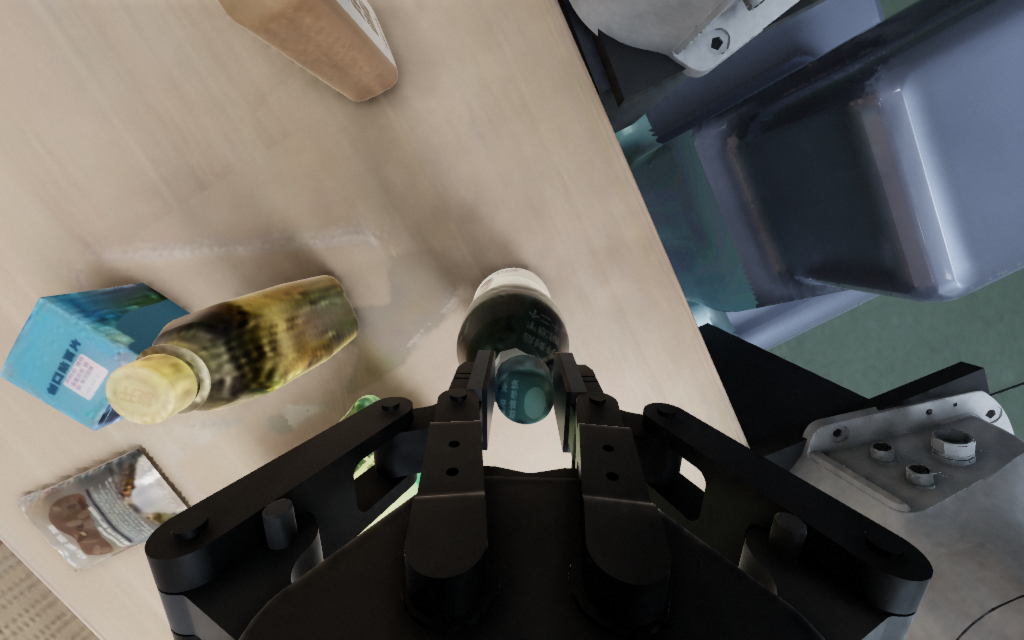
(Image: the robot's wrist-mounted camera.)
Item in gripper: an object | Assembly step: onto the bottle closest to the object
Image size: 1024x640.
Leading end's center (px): [523, 380]
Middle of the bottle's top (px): [513, 376]
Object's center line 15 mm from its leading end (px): [525, 398]
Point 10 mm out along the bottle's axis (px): [513, 385]
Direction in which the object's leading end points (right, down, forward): [0.00, -0.30, 0.95]
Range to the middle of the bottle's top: 17.6 cm
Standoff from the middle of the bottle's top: 13.9 mm
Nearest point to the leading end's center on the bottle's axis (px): [513, 388]
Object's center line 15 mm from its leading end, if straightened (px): [525, 396]
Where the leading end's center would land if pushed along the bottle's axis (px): [522, 368]
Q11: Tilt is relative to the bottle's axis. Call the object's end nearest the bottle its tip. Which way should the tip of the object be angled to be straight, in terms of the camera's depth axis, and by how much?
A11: Away from the camera, 4.2°
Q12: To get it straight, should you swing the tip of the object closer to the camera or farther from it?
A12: farther
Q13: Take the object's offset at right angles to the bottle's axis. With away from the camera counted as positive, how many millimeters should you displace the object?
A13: 3.4 mm
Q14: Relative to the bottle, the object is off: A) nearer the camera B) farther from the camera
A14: A
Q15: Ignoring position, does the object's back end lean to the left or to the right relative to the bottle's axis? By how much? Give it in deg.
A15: Left, 0.5°
